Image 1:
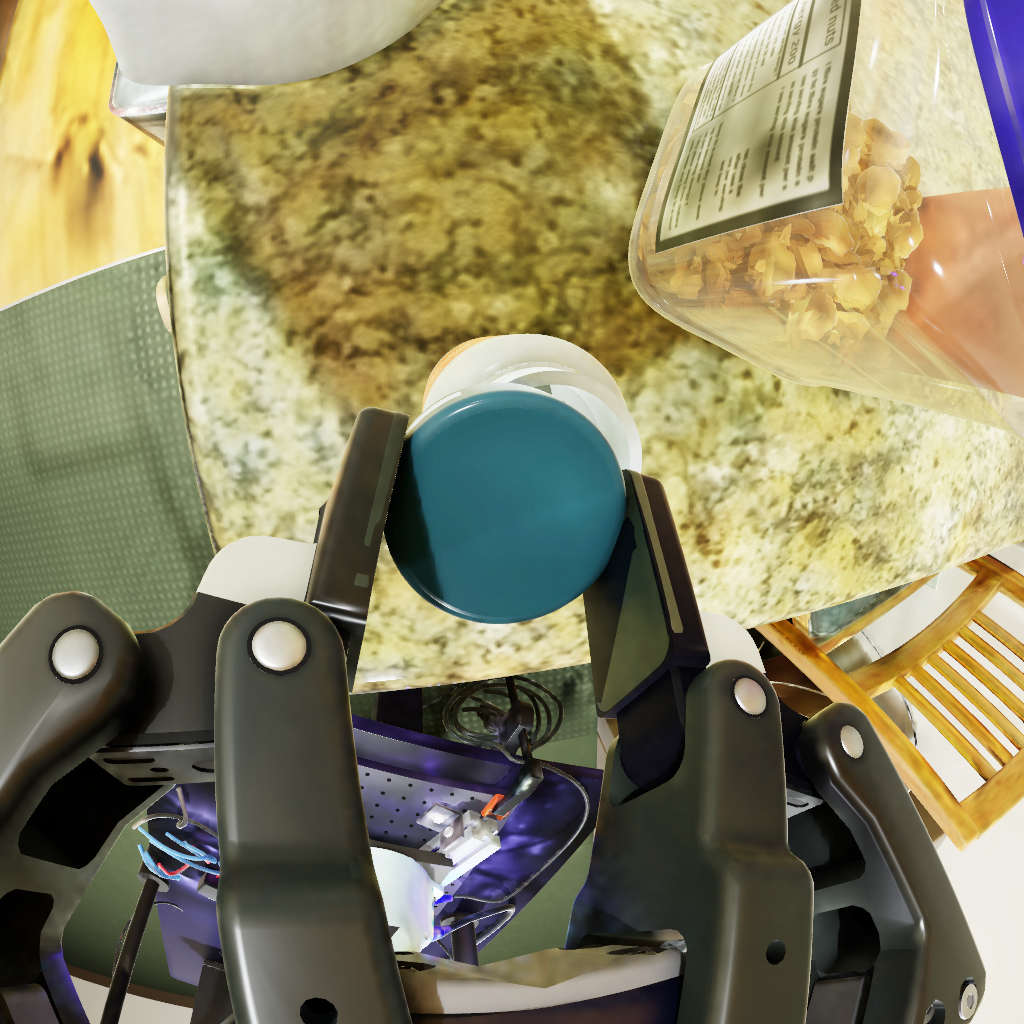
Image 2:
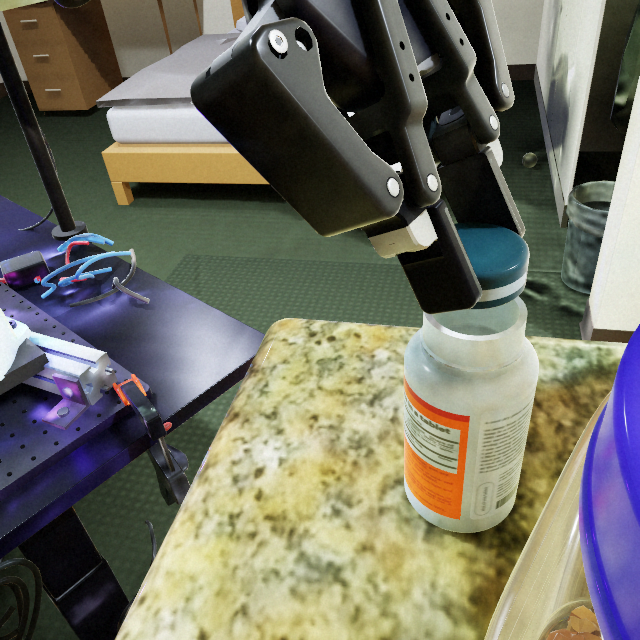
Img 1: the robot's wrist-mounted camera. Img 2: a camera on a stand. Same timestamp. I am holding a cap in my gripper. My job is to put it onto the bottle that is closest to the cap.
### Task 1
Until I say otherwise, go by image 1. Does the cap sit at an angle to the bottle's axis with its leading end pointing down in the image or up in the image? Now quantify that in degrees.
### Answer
1 deg up
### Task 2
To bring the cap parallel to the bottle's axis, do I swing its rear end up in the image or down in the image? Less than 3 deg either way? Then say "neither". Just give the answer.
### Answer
neither
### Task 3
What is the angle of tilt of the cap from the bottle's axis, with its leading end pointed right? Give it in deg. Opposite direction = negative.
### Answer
0
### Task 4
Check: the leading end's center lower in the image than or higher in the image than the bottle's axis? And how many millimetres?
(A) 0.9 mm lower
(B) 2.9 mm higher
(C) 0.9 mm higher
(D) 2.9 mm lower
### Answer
D
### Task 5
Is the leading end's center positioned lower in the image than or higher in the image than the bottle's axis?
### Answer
Lower
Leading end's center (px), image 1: [497, 492]
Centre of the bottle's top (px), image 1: [552, 467]
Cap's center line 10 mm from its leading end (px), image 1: [505, 511]
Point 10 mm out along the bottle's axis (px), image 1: [566, 481]
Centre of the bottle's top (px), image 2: [474, 308]
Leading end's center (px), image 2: [470, 279]
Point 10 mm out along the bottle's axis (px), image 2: [476, 285]
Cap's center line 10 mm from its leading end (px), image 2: [471, 255]
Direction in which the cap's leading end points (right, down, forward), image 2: [0.10, 0.80, 0.60]
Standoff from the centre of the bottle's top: 5.1 mm
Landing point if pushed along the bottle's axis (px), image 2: [469, 290]
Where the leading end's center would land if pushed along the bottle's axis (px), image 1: [494, 484]
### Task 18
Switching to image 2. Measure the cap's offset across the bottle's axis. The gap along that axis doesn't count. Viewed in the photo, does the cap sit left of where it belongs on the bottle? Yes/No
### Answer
Yes
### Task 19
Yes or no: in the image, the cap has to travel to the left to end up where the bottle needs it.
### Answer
No
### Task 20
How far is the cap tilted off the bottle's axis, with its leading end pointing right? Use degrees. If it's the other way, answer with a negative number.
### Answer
1
